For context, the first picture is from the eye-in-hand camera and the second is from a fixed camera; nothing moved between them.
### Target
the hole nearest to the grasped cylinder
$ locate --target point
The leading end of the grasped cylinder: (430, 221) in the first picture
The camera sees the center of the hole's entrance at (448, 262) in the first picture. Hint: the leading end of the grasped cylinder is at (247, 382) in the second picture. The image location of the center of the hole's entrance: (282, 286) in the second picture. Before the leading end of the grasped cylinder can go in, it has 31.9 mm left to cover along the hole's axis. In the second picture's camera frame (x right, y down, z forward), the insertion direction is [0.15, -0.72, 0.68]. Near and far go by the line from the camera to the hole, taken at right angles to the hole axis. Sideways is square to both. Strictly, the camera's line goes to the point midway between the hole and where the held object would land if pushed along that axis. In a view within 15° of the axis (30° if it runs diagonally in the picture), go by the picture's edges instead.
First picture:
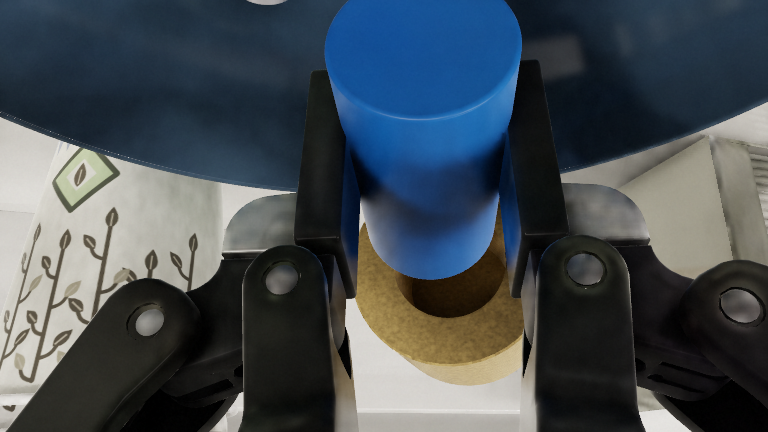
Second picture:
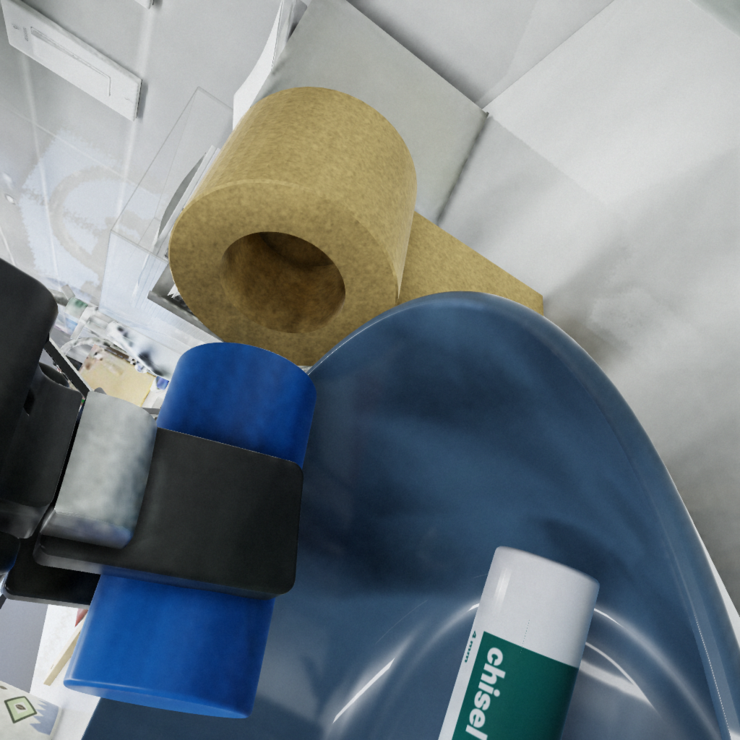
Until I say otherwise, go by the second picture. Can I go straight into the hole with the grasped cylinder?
No. Tilt the grasped cylinder's tail end 4° left and 9° closer to the camera, pivoting on its leading end. Then guide it straight in.
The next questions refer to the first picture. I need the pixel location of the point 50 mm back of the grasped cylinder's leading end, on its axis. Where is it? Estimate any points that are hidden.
(423, 83)
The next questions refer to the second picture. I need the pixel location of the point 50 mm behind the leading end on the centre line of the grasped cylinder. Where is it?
(177, 633)
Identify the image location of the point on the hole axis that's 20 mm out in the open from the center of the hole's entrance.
(260, 342)
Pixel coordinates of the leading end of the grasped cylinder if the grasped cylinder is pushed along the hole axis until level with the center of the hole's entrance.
(283, 286)
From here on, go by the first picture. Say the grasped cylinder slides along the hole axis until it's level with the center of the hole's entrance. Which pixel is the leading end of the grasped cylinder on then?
(448, 260)
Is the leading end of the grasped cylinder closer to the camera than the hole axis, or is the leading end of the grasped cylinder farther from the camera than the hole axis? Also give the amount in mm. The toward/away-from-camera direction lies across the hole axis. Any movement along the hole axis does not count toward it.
Farther, 0.5 mm
